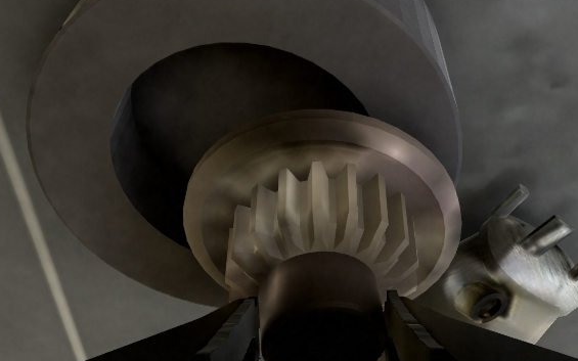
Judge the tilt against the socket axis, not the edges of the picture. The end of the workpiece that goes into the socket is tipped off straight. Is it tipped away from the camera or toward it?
toward
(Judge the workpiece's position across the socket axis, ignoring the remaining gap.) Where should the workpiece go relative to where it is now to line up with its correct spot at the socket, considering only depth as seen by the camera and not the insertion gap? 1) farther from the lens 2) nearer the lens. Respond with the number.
2
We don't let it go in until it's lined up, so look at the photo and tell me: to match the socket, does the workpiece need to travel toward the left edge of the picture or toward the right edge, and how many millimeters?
Toward the left edge, 23.4 mm
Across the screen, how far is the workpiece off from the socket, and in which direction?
23.4 mm to the right
